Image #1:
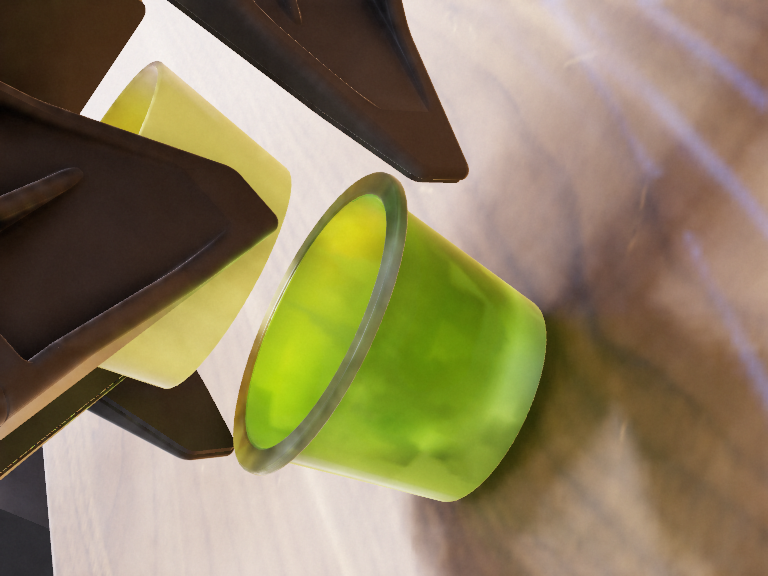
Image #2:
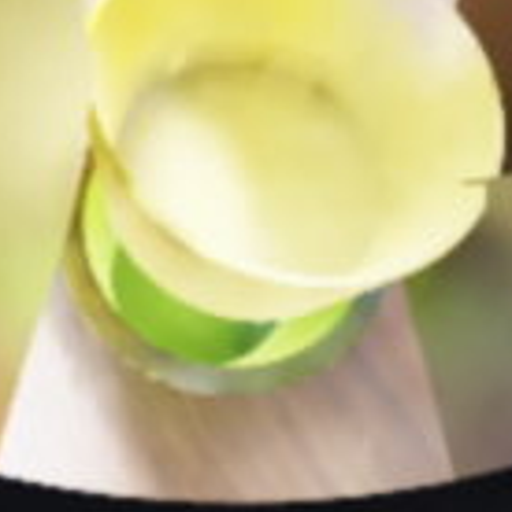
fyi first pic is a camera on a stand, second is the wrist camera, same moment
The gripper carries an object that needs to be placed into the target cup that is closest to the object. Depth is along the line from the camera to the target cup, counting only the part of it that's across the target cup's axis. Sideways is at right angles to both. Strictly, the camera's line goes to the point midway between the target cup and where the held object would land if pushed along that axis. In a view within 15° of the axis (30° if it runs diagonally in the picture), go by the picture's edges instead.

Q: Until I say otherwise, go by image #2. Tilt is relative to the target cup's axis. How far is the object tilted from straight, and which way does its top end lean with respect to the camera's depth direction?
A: 4 degrees, top end away from the camera
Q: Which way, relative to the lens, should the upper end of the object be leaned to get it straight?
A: Toward the lens
